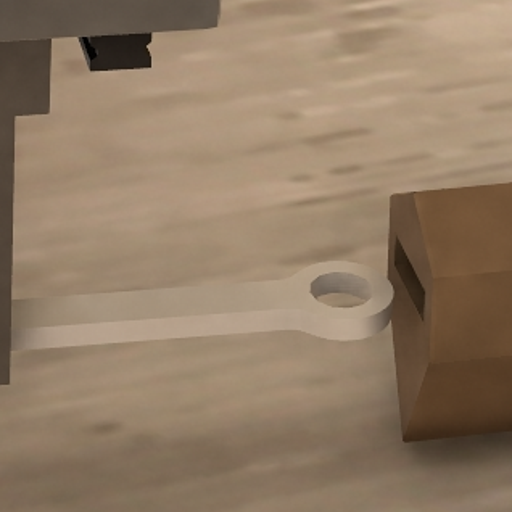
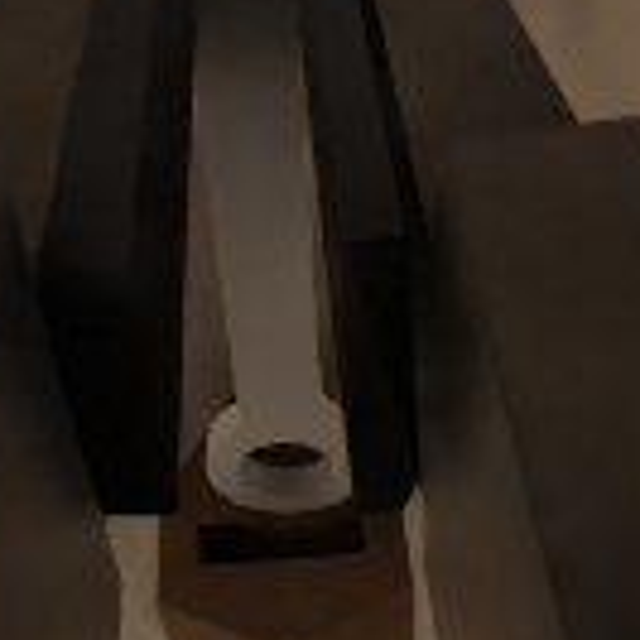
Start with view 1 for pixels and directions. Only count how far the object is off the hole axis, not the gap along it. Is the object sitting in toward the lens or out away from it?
out

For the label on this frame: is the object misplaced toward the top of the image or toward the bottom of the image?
Bottom
